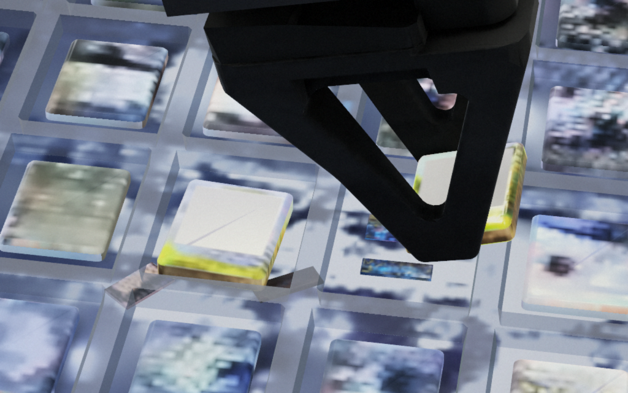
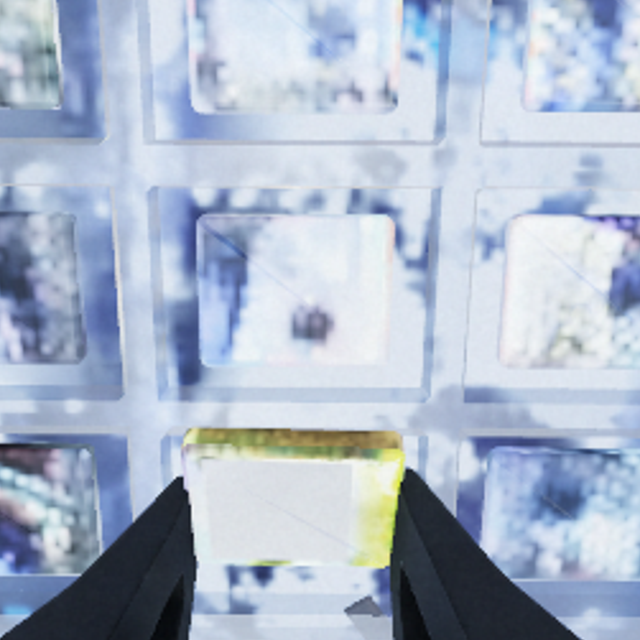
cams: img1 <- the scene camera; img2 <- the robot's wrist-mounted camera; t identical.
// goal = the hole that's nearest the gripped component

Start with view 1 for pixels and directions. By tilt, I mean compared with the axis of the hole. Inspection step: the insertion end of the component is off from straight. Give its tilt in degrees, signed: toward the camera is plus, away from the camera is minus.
2°

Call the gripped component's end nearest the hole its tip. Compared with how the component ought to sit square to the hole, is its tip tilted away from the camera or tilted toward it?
Toward it

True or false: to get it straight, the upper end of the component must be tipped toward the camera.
True

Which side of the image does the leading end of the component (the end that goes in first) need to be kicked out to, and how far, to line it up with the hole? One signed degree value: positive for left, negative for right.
18°

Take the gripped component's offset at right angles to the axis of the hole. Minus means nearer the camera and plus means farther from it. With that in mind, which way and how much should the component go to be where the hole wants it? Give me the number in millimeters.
+1.5 mm

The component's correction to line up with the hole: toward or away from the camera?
Away

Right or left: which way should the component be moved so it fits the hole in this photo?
left

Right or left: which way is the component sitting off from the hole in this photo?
right

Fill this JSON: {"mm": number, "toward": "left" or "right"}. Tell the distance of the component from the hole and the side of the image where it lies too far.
{"mm": 14.6, "toward": "right"}
